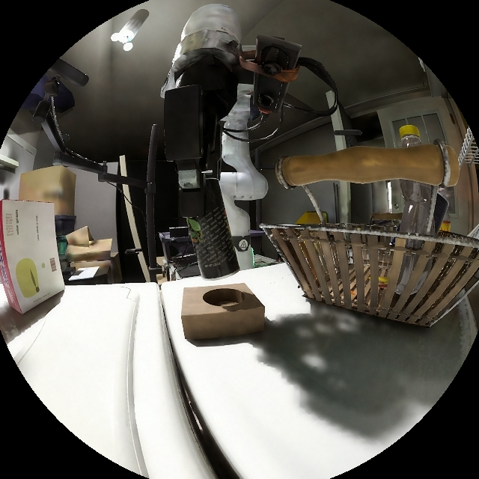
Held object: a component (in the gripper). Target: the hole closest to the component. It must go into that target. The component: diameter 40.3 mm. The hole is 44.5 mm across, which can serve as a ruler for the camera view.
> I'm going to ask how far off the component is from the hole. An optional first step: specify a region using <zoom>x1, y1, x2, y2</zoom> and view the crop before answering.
<zoom>150, 180, 310, 340</zoom>
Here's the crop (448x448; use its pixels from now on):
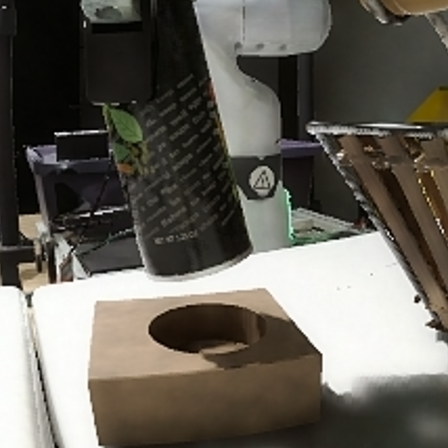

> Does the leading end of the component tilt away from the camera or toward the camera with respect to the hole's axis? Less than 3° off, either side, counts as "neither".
neither

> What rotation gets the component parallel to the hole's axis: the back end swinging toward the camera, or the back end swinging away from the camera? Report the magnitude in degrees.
toward, 2°
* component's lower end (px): (199, 261)
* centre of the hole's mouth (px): (207, 325)
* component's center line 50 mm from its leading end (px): (164, 126)
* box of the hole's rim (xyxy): [148, 303, 267, 354]
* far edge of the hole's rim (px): (206, 303)
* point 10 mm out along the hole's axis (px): (206, 301)
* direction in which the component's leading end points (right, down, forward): [0.23, 0.97, 0.11]
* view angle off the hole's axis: 65°
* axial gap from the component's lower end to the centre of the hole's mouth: 24.6 mm
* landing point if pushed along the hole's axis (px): (202, 323)
